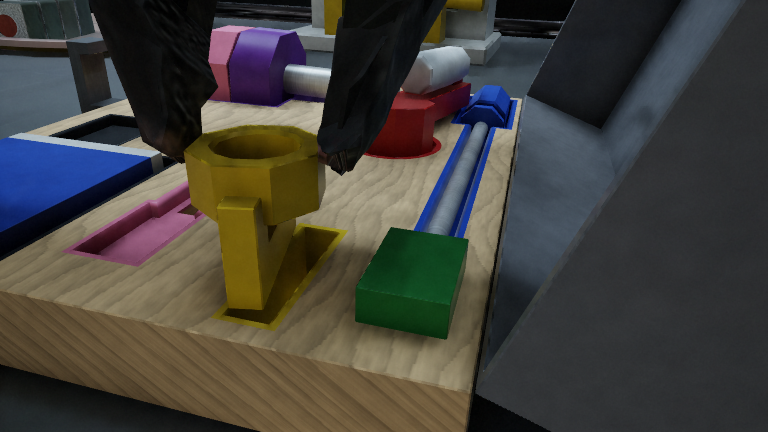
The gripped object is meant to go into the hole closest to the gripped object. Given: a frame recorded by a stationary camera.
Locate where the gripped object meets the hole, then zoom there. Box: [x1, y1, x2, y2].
[100, 142, 390, 432]
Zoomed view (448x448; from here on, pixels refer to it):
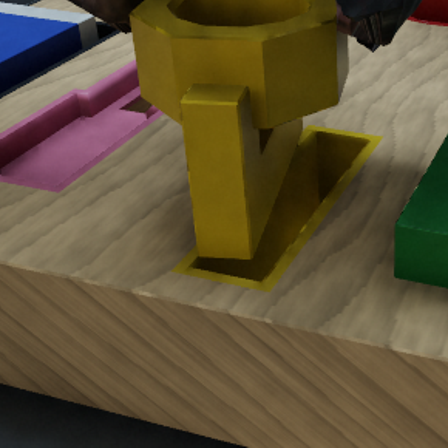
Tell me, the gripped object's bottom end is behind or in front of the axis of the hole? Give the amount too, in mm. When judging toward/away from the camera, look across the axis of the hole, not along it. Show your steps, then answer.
Bottom at x=257, y=185, hole at x=292, y=194
Gap along the axis ≈ 0.7 mm
Pushed straight in, it lands at x=257, y=189
Its miss has a component of 7.6 px away from the viewer
Scale that way ≈ 3.58 px/mm
Offset = 7.6 / 3.58 = 2.1 mm
=> Behind, 2.1 mm
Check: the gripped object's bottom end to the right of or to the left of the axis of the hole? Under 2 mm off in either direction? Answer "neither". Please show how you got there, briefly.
Bottom at x=257, y=185, hole at x=292, y=194
Gap along the axis ≈ 0.7 mm
Pushed straight in, it lands at x=257, y=189
Its miss has a component of 34.1 px to the left
Scale that way ≈ 7.01 px/mm
Offset = 34.1 / 7.01 = 4.9 mm
=> Left
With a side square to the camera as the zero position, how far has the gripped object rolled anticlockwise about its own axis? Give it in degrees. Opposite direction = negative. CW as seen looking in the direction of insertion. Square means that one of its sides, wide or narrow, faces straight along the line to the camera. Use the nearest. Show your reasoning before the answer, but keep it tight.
Across its bottom, its midline runs from x=233, y=184 to x=281, y=186
Square to the camera, that would run from x=232, y=188 to x=281, y=183
So it's rolled about 15° clockwise
=> -15
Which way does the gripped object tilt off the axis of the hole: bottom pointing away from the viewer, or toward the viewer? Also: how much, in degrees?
0°
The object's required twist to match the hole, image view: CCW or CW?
CW
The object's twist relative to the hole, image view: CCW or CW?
CCW
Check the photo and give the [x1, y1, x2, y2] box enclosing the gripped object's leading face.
[197, 128, 303, 260]
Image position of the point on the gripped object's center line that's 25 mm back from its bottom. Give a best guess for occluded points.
x=244, y=23
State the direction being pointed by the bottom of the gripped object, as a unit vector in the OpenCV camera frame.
[-0.03, 0.90, 0.44]
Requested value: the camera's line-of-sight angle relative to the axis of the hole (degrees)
58°
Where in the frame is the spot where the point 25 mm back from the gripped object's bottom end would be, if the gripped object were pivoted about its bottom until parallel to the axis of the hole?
x=245, y=23
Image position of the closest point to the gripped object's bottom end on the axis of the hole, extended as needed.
x=292, y=190
